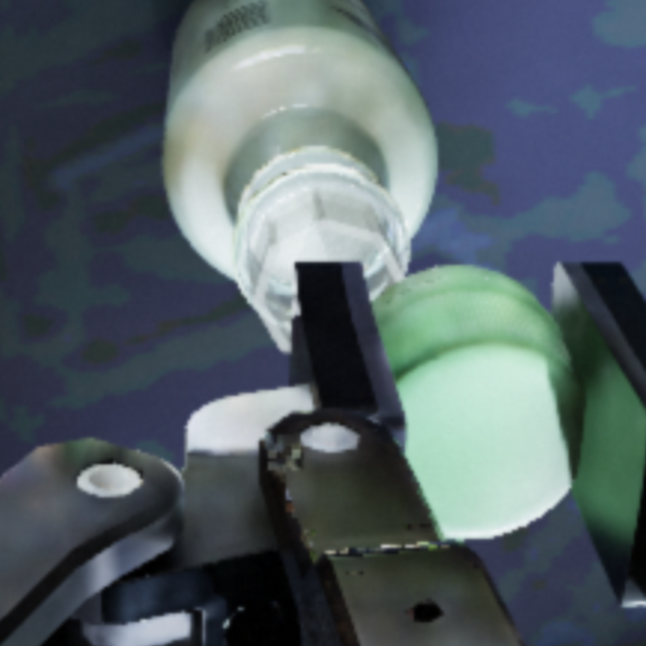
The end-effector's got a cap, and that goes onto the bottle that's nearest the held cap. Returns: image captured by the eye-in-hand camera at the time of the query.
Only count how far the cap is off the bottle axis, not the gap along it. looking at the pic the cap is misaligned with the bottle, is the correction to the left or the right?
to the left
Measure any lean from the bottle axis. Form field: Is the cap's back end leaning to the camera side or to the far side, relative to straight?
The back end leans 5° to the far side.
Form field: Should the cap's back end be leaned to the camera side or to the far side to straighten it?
The back end should be leaned 5° to the camera side.
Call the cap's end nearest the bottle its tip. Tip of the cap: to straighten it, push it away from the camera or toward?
Away
